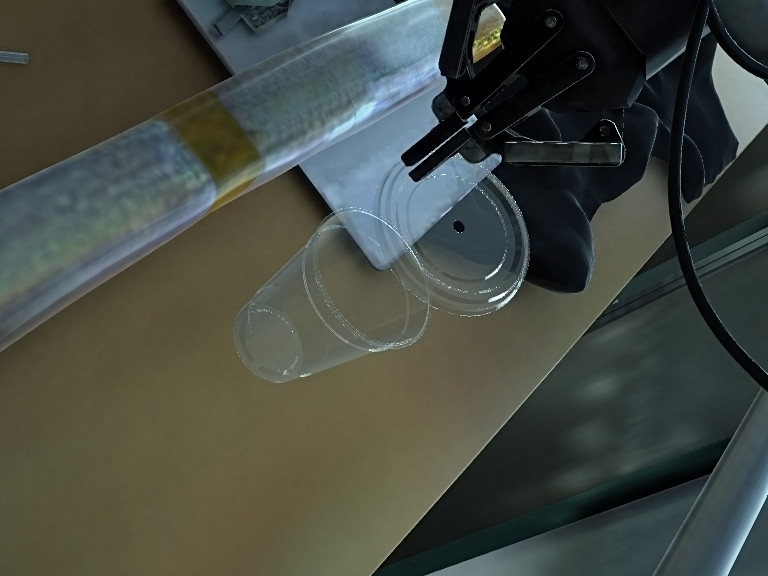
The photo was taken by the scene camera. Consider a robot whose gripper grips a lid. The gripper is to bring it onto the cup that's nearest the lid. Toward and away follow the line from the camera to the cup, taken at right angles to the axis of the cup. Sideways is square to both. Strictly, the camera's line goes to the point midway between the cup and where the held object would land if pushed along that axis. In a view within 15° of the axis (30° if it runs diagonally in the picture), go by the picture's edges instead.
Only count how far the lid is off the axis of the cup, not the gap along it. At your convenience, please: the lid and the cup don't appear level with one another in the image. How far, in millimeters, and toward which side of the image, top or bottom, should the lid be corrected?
Toward the top, 2 mm
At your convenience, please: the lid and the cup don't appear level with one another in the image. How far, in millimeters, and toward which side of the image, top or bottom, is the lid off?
Toward the bottom, 2 mm
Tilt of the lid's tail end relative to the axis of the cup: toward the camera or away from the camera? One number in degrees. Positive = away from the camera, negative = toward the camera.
-12
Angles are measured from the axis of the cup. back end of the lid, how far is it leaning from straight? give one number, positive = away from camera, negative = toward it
-12°
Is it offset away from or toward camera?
Toward
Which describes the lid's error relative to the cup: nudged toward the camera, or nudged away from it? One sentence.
It's nudged toward the camera.
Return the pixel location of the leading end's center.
(451, 232)
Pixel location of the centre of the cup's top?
(374, 276)
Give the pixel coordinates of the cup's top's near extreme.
(329, 304)
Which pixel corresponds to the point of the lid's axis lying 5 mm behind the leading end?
(456, 228)
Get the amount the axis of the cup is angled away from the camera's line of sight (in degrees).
49 degrees
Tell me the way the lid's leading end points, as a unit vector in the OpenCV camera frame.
[-0.47, 0.37, 0.80]
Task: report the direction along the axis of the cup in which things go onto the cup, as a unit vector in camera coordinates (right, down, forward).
[-0.64, 0.39, 0.66]
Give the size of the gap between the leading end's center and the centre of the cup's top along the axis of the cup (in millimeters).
81 mm
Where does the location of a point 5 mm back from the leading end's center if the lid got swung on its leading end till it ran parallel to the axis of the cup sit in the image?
(457, 228)
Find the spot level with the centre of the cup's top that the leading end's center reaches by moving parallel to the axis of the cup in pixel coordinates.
(355, 292)
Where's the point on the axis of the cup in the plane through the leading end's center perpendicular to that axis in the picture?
(469, 217)
